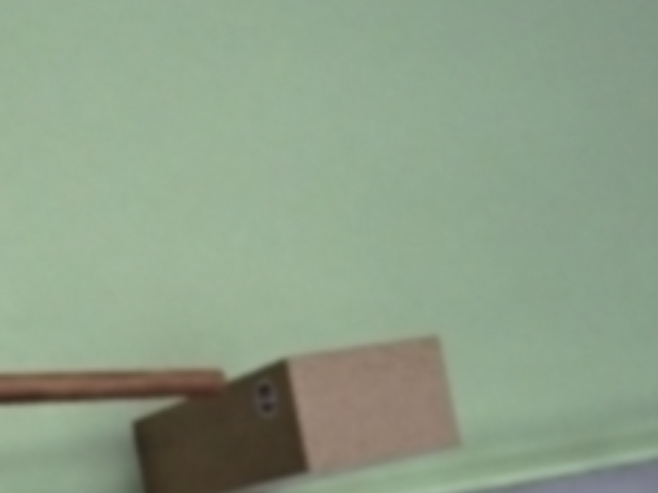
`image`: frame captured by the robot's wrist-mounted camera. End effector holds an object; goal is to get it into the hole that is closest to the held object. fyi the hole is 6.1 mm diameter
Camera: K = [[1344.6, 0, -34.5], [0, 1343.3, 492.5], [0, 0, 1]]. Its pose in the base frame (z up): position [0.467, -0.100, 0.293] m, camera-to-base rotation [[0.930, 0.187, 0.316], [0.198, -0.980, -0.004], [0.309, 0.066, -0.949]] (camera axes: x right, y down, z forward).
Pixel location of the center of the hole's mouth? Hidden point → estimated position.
(265, 398)
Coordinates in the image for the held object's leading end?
(221, 382)
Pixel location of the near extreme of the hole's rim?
(274, 397)
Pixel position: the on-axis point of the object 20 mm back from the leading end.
(122, 385)
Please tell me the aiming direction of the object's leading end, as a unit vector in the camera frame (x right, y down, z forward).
[0.95, -0.06, 0.32]
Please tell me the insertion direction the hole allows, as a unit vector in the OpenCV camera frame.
[0.94, -0.15, 0.30]
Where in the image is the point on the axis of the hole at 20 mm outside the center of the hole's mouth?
(172, 412)
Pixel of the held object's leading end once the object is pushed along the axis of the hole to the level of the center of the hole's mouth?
(286, 372)
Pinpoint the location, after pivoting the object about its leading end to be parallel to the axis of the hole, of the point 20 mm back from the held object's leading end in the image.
(122, 396)
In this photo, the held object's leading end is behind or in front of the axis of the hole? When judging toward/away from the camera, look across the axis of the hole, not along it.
In front
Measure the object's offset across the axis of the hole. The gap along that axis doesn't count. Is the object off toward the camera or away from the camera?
toward the camera
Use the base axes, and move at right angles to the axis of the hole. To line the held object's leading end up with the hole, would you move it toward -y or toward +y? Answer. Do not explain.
-y
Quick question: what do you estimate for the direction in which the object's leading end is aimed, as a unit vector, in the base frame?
[0.97, 0.24, -0.01]
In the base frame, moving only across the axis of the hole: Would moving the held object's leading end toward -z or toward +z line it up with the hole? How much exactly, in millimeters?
8.3 mm -z
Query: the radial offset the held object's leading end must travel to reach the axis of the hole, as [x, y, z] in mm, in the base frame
[1.6, -4.6, -8.3]
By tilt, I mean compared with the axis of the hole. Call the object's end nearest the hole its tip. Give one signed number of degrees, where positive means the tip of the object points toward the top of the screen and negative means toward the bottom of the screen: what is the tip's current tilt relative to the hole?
-6
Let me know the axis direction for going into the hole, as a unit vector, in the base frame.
[0.94, 0.34, 0.00]
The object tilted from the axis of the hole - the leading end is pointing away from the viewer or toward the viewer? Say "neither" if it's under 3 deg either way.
neither
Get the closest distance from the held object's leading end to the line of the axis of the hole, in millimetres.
9.6
